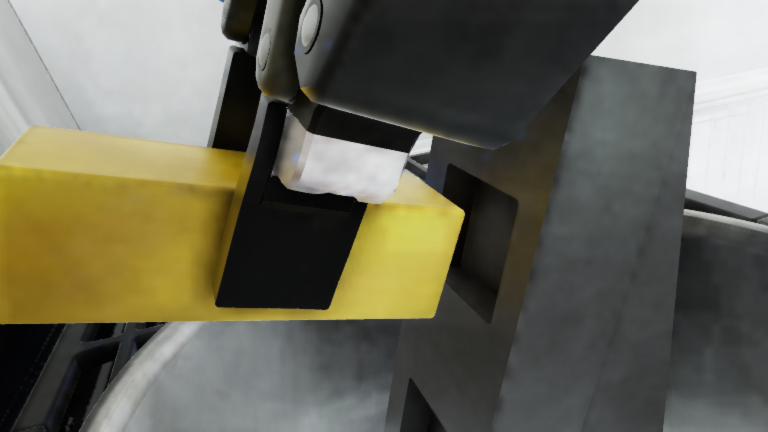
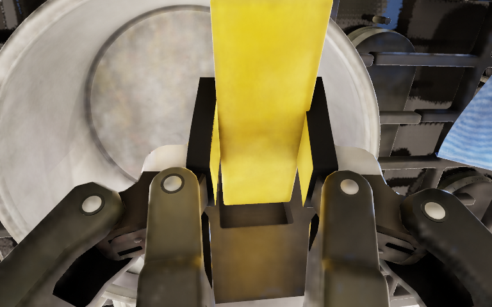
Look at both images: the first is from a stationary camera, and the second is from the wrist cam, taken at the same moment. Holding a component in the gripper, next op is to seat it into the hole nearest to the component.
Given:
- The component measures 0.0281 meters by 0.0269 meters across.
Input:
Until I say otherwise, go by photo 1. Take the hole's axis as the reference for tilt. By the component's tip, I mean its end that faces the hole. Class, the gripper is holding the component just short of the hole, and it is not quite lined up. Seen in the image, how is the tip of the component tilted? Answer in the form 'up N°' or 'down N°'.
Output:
down 4°
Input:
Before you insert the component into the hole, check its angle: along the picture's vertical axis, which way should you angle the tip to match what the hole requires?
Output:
Up
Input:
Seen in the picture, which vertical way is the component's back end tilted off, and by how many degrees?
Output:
Up, 4°
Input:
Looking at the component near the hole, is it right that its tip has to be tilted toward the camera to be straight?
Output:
Yes
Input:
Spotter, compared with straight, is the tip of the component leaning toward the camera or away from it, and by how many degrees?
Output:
Away from the camera, 3°
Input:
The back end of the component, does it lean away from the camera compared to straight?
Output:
No
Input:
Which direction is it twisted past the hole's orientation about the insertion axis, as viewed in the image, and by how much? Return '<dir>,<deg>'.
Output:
clockwise,2
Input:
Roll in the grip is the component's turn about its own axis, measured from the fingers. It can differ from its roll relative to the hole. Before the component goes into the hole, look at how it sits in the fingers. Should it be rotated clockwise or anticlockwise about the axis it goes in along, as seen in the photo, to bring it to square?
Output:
It should be rotated clockwise.
